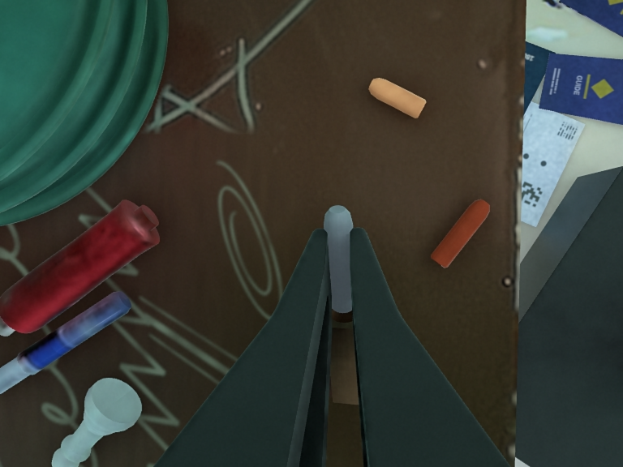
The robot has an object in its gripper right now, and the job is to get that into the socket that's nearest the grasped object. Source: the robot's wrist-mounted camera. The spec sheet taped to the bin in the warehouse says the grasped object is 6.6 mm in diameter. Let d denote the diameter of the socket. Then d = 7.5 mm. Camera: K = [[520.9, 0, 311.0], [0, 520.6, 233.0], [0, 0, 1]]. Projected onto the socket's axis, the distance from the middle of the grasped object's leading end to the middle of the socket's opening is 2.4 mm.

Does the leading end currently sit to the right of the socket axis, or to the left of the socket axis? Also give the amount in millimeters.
left, 0.2 mm

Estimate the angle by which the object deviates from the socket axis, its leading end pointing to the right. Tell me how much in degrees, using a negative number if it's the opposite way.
0

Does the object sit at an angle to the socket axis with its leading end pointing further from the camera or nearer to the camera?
further

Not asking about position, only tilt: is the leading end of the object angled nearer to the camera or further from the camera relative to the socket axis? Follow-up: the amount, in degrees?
further, 6°
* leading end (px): [343, 305]
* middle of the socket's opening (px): [344, 313]
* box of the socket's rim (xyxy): [330, 305, 359, 322]
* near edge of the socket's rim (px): [345, 322]
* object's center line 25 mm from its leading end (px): [337, 220]
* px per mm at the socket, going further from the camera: 2.3
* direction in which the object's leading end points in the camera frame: [0.08, 0.85, 0.53]
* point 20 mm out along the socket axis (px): [340, 244]
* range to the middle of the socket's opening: 13.4 cm
